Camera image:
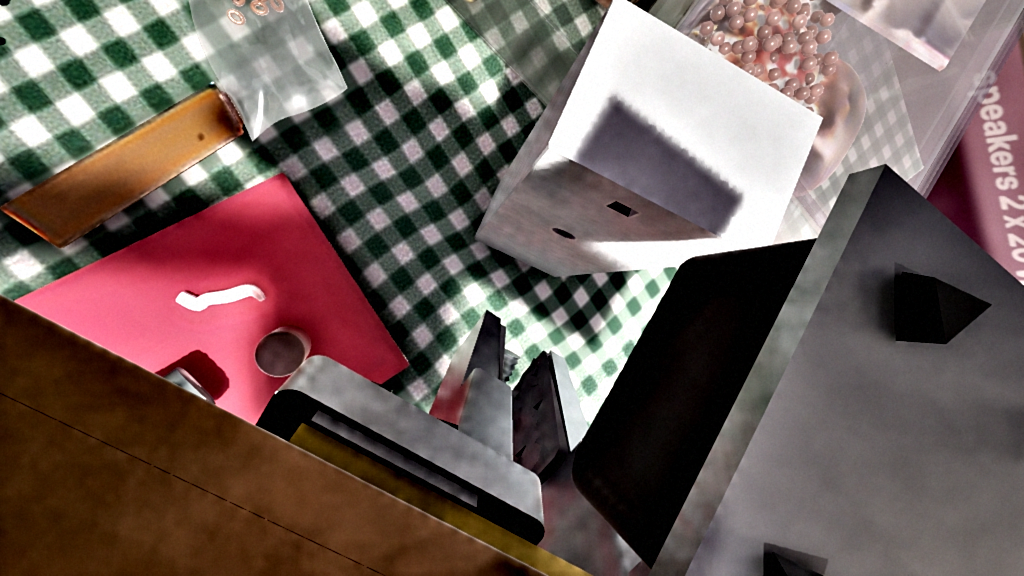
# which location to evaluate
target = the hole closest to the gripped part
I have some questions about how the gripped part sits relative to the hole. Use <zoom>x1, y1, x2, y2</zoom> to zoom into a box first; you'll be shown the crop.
<zoom>430, 170, 670, 410</zoom>
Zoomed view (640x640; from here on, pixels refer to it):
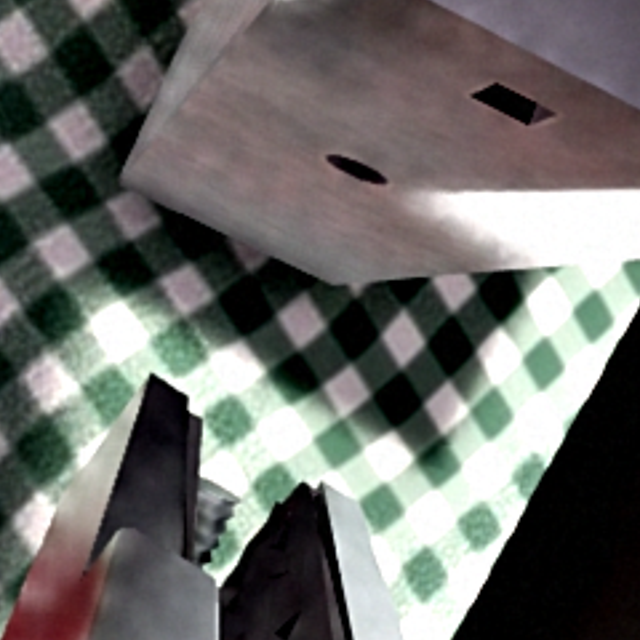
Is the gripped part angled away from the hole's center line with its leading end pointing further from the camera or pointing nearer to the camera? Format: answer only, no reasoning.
Nearer
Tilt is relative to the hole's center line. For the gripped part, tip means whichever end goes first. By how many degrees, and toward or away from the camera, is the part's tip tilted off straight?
7 degrees, toward the camera.
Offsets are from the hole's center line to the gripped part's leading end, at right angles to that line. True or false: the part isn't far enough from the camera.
True
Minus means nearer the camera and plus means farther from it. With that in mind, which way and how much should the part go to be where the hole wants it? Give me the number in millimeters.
+2 mm
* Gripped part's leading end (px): (213, 487)
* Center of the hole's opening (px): (356, 169)
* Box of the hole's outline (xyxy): [324, 154, 388, 185]
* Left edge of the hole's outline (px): (324, 156)
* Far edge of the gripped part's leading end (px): (215, 481)
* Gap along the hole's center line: 34 mm
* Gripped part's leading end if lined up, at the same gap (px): (216, 486)
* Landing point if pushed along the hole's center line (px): (356, 163)
